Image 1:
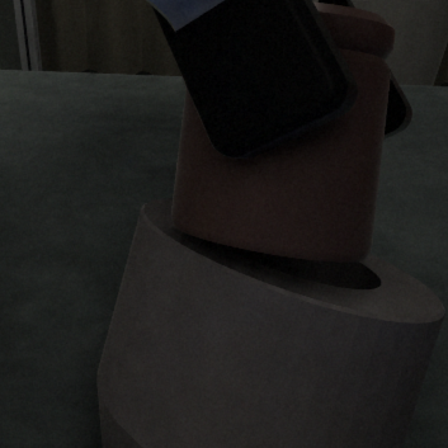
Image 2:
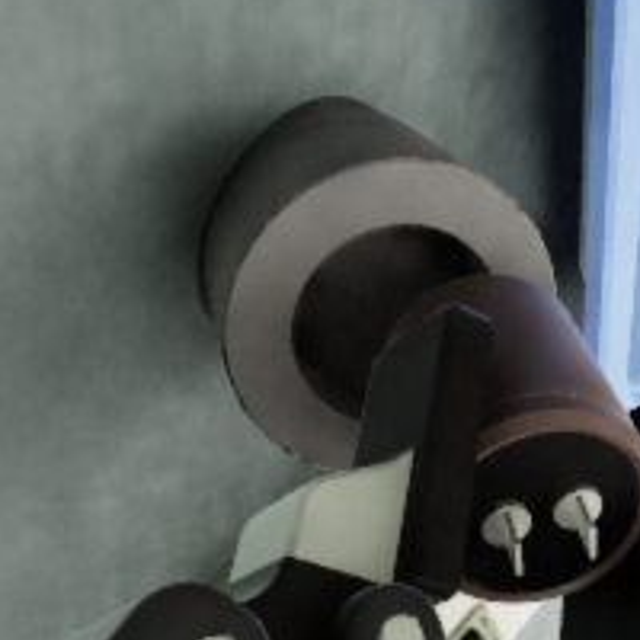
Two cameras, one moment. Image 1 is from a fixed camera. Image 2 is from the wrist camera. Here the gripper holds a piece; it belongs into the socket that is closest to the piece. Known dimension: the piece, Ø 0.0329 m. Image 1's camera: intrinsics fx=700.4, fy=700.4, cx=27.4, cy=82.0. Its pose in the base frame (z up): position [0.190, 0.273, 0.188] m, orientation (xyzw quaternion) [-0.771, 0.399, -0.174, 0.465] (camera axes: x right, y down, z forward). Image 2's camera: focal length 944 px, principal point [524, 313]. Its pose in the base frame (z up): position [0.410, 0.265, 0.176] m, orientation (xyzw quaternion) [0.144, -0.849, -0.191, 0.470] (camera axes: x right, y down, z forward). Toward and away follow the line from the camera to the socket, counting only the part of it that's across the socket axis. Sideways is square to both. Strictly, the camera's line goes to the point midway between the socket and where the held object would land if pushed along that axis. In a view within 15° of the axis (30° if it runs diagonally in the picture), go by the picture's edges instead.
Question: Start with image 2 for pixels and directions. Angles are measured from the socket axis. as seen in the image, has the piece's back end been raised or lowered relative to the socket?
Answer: it's been lowered.
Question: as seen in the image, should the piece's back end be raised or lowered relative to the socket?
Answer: it should be raised.
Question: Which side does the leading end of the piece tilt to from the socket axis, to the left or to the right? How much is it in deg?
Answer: 7° right
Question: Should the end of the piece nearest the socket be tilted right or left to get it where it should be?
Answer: left
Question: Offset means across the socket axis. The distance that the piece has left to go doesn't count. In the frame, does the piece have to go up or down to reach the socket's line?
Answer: It has to go up in the frame.
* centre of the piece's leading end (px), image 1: [265, 239]
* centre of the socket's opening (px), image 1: [283, 248]
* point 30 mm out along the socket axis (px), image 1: [327, 95]
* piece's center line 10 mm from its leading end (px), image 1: [272, 181]
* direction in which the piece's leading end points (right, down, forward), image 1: [-0.12, 0.99, -0.04]
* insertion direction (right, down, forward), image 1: [-0.24, 0.97, 0.10]
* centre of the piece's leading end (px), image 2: [479, 359]
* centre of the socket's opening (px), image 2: [400, 327]
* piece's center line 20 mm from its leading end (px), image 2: [508, 432]
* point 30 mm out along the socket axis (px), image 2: [456, 410]
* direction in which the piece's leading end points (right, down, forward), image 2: [-0.25, -0.49, 0.83]
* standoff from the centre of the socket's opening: 3.5 mm
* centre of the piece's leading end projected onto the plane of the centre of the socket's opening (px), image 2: [472, 351]
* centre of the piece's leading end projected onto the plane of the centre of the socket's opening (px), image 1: [260, 258]
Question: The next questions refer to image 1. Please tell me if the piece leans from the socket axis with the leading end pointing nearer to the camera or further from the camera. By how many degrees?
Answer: 5° nearer
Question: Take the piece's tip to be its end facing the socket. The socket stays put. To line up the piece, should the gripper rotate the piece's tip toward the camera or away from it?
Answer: Rotate the tip 5° away from the camera.
